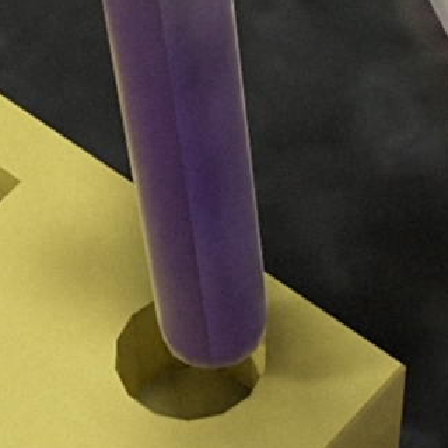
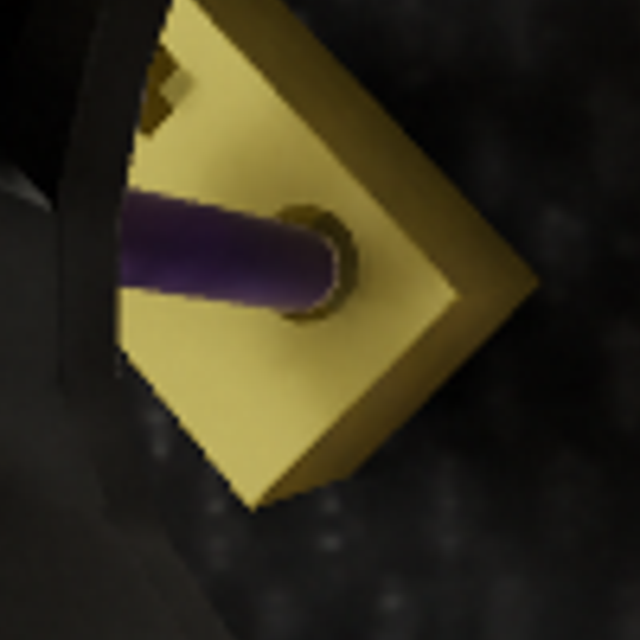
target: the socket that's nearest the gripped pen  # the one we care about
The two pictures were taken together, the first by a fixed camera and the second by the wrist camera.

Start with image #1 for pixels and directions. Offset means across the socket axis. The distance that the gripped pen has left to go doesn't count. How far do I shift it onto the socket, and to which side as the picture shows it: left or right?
2.8 mm to the left
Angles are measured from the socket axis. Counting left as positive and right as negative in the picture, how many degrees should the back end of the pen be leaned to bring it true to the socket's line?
-3°
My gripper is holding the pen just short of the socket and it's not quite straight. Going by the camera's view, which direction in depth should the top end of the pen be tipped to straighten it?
Toward the camera
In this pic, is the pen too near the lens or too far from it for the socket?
Too near
